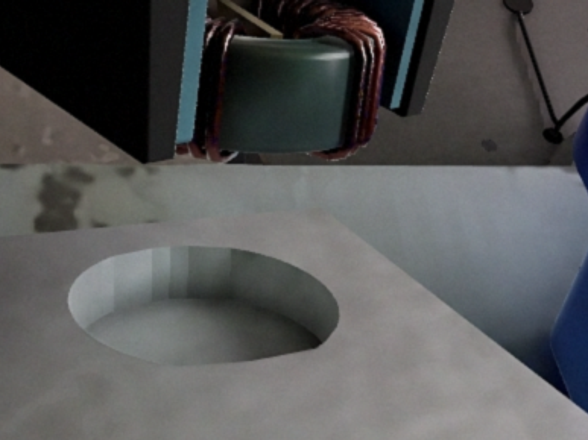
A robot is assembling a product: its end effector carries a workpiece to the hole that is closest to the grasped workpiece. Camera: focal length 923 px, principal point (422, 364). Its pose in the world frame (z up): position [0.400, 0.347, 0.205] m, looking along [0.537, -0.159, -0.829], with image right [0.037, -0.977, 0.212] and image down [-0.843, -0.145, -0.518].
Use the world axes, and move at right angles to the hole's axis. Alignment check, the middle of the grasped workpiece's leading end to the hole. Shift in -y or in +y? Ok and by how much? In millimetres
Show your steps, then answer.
Move right ≈ -3.3 mm, along [0.11, -0.99, 0.00]
Move away from the camera ≈ 4.3 mm, along [0.88, 0.10, -0.46]
y: -3.3 × -0.99 + 4.3 × 0.1 = 3.7 mm
Answer: +y, 3.7 mm
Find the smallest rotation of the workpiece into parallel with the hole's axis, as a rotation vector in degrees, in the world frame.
[1, 0, 0]
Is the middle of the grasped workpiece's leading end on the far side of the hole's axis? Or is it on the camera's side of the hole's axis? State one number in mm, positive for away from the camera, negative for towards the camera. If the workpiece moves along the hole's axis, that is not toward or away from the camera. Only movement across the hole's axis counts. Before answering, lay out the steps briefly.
Leading end at (241, 130), hole at (208, 300)
Gap along the axis ≈ 29.1 mm
Pushed straight in, it lands at (229, 314)
Its miss has a component of 13.0 px towards the camera
Scale that way ≈ 3.01 px/mm
Offset = 13.0 / 3.01 = 4.3 mm
Answer: -4.3
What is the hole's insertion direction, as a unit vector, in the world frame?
[-0.46, -0.05, -0.89]
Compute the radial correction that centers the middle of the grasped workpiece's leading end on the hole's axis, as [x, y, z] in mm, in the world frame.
[3.5, 3.7, -2.0]
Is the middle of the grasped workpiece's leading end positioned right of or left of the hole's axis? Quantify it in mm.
Right, 3.3 mm
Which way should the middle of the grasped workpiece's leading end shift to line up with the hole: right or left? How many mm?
Left, 3.3 mm
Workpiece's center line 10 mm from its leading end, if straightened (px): (245, 57)
